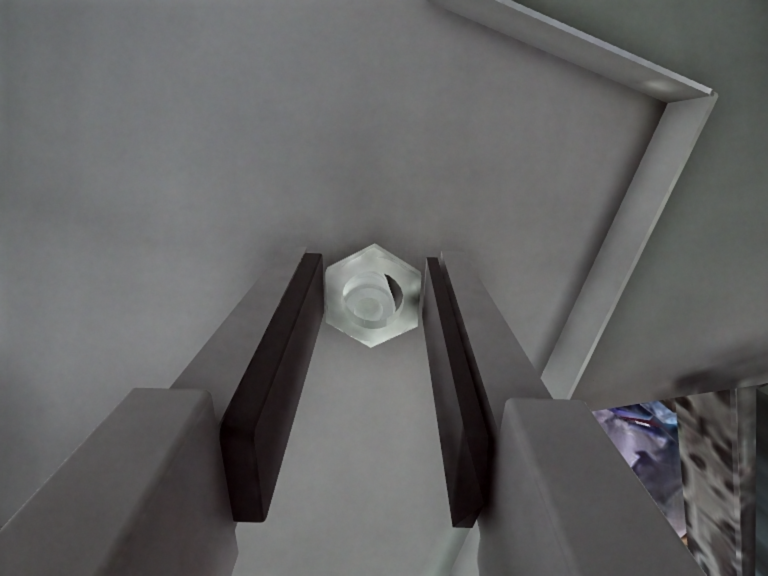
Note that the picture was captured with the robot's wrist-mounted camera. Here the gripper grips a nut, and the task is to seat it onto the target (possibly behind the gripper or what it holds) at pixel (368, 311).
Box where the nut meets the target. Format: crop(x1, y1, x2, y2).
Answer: crop(300, 200, 480, 380)
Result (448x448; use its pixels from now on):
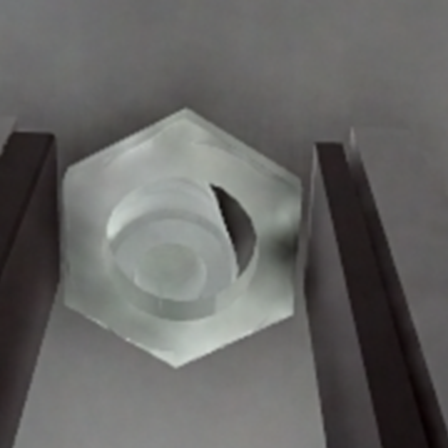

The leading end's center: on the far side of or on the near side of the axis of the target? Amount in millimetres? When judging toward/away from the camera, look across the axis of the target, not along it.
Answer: 4.5 mm to the near side

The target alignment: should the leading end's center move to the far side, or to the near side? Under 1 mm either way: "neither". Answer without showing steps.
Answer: far side

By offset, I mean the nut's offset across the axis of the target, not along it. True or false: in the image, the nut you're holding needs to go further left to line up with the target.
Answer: True

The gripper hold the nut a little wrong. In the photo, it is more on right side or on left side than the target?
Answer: Right side

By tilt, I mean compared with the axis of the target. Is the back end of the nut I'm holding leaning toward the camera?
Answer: No.

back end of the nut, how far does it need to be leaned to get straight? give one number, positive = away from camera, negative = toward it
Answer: -3°

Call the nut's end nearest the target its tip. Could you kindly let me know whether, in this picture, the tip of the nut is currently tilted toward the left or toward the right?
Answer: The tip is tilted toward the right.

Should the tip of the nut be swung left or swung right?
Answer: It should be swung left.

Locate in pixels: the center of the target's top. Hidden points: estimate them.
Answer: [170, 277]

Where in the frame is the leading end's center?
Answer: [182, 232]

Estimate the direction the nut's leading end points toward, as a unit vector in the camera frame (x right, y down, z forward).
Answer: [0.02, -0.35, 0.93]

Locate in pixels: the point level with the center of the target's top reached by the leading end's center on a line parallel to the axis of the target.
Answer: [179, 221]
